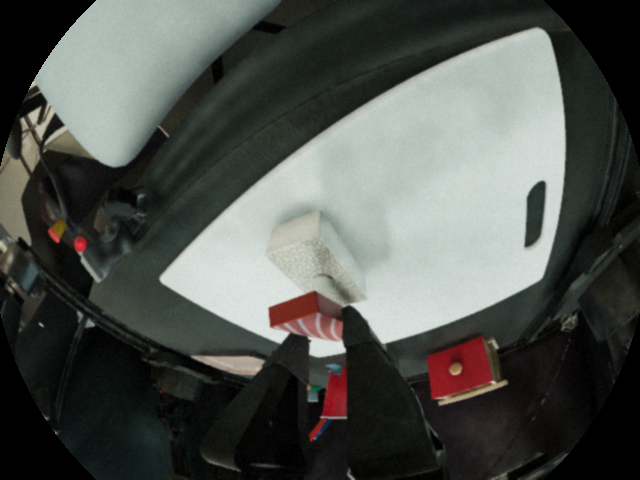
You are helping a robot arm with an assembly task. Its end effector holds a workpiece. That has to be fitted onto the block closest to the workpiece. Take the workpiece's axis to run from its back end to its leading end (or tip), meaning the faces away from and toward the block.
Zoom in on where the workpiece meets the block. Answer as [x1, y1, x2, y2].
[250, 230, 410, 390]
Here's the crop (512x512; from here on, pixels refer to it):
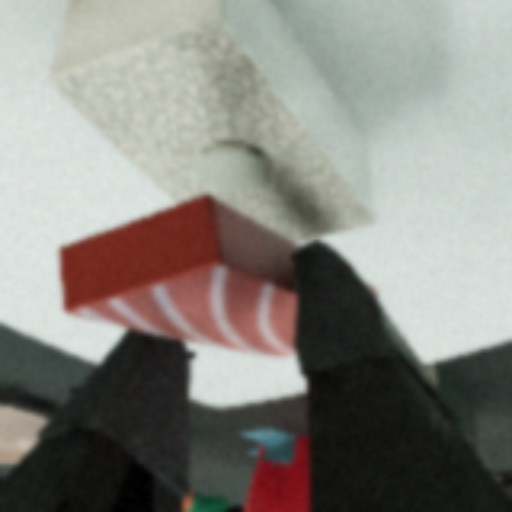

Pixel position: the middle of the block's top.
[230, 170]

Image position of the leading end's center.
[250, 274]

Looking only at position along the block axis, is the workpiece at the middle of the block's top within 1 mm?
no

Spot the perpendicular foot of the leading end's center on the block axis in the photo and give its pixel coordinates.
[228, 273]

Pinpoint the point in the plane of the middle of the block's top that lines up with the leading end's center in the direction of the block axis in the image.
[250, 172]

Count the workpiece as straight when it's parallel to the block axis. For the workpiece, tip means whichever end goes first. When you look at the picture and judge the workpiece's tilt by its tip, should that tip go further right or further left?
The tip should go further right.

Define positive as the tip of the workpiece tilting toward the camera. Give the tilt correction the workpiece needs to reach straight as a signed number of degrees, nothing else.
-8.6

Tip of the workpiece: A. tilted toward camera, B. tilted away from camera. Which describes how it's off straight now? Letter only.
A

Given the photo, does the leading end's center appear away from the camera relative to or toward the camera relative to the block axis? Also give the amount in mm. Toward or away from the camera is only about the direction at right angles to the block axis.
away, 0.4 mm

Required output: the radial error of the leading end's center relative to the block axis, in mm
3.8 mm
